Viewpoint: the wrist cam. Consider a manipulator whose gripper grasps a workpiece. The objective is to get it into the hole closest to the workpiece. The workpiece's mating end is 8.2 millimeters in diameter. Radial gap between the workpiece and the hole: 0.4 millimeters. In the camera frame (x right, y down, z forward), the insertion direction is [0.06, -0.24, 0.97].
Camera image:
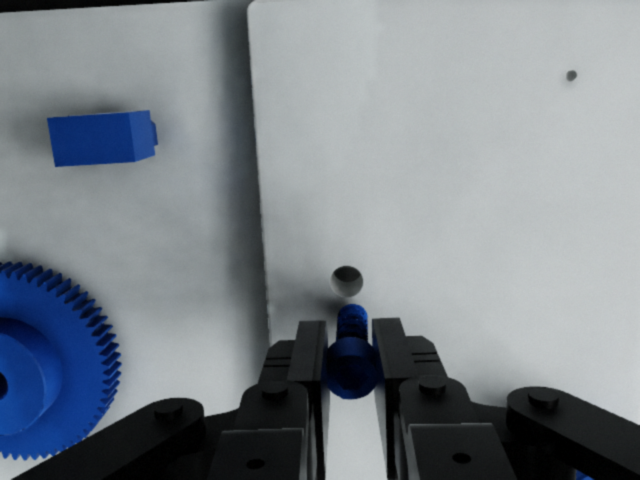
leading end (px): (352, 316)
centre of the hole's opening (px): (346, 281)
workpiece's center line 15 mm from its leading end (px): (351, 346)
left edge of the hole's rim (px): (330, 280)
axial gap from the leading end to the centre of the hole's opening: 3.7 mm
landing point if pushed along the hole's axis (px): (352, 311)
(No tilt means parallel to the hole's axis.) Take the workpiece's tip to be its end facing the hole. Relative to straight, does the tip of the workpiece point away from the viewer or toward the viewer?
toward
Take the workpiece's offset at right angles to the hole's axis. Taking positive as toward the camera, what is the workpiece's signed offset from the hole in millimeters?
-8.7 mm
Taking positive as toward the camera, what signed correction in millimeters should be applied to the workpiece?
+8.7 mm
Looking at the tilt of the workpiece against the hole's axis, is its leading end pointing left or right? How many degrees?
1° left
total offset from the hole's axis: 9.0 mm
